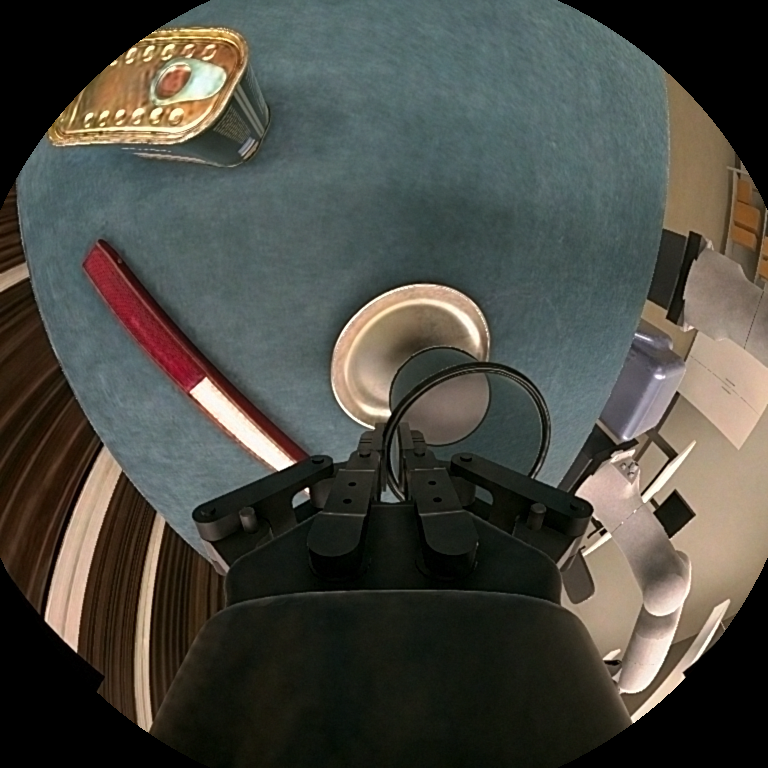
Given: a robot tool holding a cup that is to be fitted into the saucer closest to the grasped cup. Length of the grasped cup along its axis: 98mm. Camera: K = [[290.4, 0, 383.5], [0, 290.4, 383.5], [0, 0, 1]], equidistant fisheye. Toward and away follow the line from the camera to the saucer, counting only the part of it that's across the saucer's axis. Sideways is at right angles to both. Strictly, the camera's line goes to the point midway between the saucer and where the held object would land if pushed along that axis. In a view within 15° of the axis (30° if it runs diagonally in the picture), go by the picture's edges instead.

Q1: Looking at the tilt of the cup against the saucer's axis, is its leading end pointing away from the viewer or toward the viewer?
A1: away
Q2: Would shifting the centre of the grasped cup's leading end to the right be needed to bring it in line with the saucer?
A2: no
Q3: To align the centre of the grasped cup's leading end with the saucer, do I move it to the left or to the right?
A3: left
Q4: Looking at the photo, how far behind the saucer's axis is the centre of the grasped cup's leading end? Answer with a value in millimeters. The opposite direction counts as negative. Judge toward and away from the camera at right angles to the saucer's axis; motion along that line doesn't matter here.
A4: 22
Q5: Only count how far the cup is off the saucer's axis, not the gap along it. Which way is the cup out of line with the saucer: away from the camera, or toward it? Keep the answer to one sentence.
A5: It is out of line away from the camera.
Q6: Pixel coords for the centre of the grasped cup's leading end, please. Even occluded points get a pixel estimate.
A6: [441, 397]
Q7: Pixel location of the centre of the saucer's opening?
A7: [417, 367]
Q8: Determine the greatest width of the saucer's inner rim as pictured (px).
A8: 162
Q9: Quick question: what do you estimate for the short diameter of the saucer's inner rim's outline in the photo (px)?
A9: 131
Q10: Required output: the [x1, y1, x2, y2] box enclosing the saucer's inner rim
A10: [334, 287, 488, 429]
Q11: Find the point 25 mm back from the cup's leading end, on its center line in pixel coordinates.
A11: [447, 407]
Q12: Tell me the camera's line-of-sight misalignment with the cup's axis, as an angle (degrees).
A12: 20.2
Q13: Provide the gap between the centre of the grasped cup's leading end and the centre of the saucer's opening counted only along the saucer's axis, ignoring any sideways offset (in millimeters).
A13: 22
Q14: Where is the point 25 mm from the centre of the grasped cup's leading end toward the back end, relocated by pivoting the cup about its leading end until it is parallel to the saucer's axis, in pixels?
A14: [454, 417]
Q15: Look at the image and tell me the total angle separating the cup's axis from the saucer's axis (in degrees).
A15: 25.1
